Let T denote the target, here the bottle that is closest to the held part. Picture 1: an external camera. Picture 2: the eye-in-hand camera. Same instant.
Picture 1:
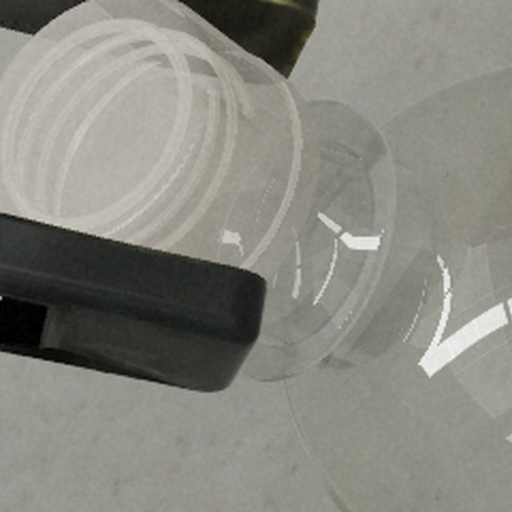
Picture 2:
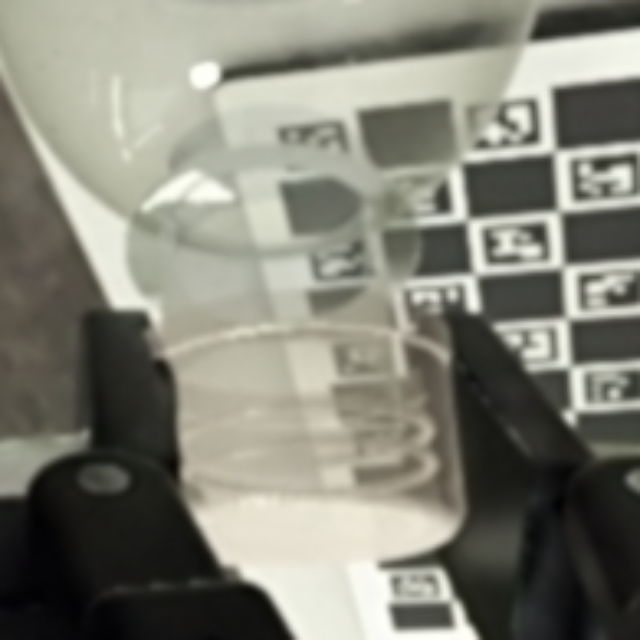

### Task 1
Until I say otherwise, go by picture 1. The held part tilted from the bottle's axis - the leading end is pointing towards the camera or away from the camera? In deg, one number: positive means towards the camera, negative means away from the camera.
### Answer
-14
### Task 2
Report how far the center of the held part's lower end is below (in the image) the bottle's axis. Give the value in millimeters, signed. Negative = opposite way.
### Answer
-1.0
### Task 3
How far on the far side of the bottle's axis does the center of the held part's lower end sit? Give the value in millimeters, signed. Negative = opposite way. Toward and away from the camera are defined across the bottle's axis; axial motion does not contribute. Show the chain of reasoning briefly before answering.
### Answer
Picture 1: leading end at x=193, y=193, bottle at x=277, y=234
Picture 2: leading end at x=291, y=345, bottle at x=271, y=265
Let g be the gap along the axis, d the offset away from picture 1's camera, and s the offset downward in picture 1
s ≈ -1.0 mm
In picture 1 it looks 9.8 mm out along the axis: 0.81 g + 0.59 d = 9.8
In picture 2 it looks 8.2 mm out along the axis: 0.77 g - 0.54 d - 0.34 s = 8.2
Solving: g = 11.1 mm, d = 1.3 mm
=> 1.3
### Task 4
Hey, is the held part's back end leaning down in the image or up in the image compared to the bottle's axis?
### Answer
Up
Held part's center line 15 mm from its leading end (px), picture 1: x=113, y=137
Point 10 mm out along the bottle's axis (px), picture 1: x=205, y=207
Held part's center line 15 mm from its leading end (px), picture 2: x=301, y=491
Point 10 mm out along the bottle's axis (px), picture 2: x=275, y=340
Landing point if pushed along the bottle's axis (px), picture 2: x=286, y=260
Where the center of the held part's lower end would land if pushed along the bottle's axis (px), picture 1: x=274, y=223
